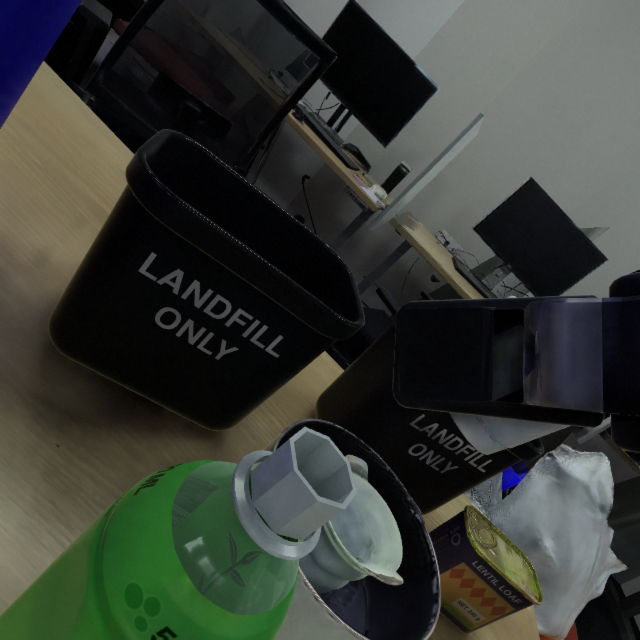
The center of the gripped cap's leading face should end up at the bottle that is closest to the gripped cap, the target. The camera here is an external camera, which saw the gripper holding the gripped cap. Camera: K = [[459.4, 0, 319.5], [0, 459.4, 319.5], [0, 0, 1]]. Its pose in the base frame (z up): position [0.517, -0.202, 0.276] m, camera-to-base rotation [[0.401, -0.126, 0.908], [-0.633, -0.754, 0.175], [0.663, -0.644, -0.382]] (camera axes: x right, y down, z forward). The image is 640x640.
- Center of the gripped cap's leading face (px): [459, 392]
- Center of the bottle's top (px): [323, 465]
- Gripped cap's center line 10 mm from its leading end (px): [500, 375]
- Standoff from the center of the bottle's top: 41.9 mm
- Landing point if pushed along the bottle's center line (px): [337, 483]
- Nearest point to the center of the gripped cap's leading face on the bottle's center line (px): [442, 372]
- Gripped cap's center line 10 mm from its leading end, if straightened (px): [494, 366]
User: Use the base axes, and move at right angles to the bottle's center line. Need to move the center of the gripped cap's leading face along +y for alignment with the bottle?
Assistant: Yes
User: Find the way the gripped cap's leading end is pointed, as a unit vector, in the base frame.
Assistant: [0.04, 0.22, -0.97]
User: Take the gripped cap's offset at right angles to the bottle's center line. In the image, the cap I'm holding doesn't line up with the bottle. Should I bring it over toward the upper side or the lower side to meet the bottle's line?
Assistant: upper
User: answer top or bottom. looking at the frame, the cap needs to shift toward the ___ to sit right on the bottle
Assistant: top
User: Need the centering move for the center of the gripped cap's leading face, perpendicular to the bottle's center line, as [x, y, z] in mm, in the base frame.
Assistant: [0.2, 5.9, 0.0]
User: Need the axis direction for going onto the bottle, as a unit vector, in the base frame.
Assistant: [0.00, 0.00, -1.00]
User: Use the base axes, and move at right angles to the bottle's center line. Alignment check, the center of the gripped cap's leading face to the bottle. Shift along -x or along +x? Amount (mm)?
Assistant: +x, 0.2 mm
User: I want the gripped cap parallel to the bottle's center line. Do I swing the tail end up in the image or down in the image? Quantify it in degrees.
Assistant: Up, 13 deg
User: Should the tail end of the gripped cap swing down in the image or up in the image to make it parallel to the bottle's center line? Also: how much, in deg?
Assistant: Up, 13 deg
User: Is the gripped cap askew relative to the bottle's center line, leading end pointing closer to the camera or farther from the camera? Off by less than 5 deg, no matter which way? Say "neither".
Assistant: neither
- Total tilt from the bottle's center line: 13 deg
